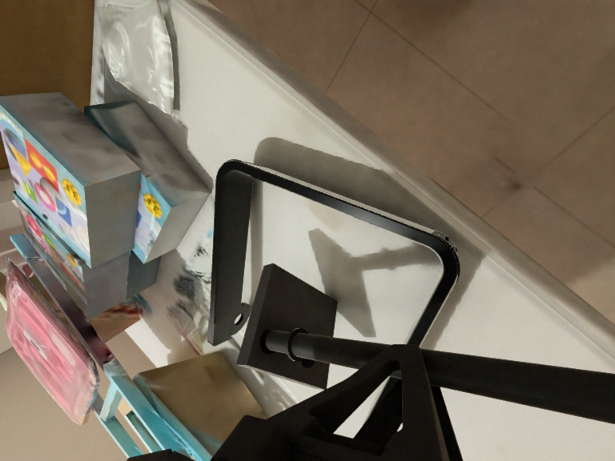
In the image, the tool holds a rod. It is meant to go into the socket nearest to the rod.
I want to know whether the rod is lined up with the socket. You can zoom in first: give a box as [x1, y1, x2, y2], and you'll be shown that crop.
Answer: [240, 280, 340, 380]
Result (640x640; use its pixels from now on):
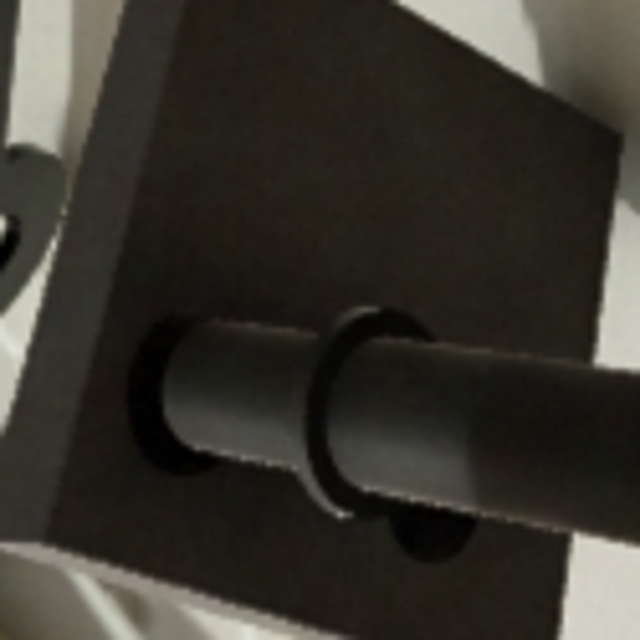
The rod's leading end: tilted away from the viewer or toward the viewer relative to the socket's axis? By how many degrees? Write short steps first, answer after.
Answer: Leading end at [211, 384]
50 mm back along its center line: [517, 436]
If it were straight, that would be at [530, 375]
The difference has a component of 12.0 px toward the viewer
At about 6.42 px/mm, that's 12.0 / 6.42 = 1.9 mm
Its back end leans asin(1.9 / 50) = 2° that way, so its leading end points away from the viewer
Answer: 2 degrees away
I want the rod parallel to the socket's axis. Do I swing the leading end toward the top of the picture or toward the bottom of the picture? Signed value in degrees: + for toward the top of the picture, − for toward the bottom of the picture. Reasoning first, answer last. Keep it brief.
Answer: Leading end at [211, 384]
50 mm back along its center line: [517, 436]
If it were straight, that would be at [530, 375]
The difference has a component of 60.2 px toward the bottom of the picture
At about 10.52 px/mm, that's 60.2 / 10.52 = 5.7 mm
Its back end leans asin(5.7 / 50) = 7° that way, so its leading end points toward the top of the picture
Answer: -7
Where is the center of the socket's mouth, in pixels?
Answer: [188, 391]
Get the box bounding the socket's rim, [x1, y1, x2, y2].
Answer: [126, 309, 247, 476]
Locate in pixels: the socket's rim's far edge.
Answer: [248, 389]
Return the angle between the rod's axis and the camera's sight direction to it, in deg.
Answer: 39
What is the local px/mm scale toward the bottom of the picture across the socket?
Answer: 8.8
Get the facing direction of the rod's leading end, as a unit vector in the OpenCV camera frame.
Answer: [-0.70, 0.15, 0.70]
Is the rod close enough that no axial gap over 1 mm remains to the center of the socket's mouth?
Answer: no
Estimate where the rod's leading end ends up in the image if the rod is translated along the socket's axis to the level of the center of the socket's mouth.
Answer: [180, 384]
